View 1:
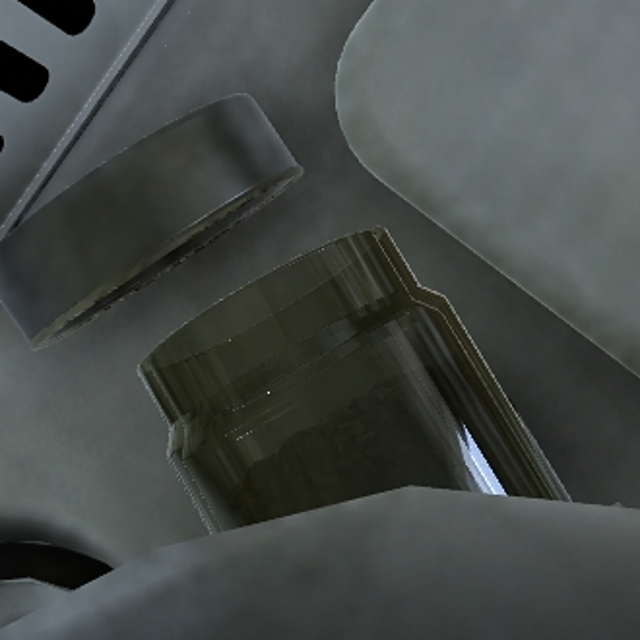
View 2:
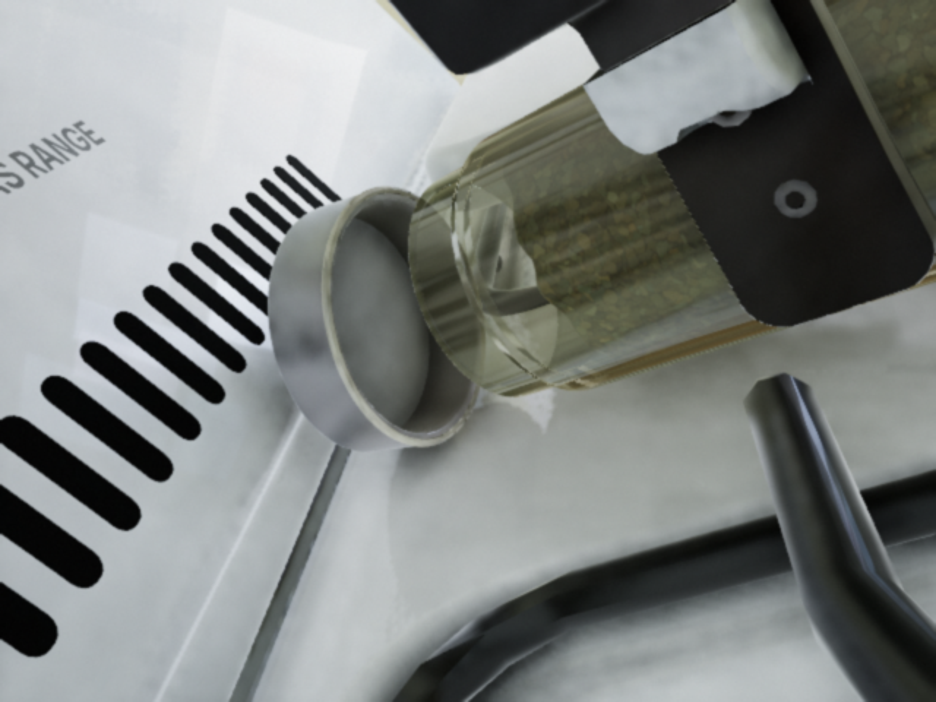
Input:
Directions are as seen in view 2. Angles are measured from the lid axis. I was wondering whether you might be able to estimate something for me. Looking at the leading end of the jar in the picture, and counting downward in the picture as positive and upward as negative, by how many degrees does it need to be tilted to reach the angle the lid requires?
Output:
-8°
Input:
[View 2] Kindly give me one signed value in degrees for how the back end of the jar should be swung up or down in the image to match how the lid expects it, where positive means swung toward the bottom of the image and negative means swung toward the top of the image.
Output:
+8°
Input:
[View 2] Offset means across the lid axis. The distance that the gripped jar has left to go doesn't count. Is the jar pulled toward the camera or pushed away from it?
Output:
pushed
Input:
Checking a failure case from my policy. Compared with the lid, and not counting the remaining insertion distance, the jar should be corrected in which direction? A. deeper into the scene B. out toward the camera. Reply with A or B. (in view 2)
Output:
B
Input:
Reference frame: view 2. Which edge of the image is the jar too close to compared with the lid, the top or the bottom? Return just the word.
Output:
top
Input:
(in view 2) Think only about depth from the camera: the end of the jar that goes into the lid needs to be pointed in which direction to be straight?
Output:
Toward the camera
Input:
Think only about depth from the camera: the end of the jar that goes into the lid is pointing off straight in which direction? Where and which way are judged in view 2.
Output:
Away from the camera
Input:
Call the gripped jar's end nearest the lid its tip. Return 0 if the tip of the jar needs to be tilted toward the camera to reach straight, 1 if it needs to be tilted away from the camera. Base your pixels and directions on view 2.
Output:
0
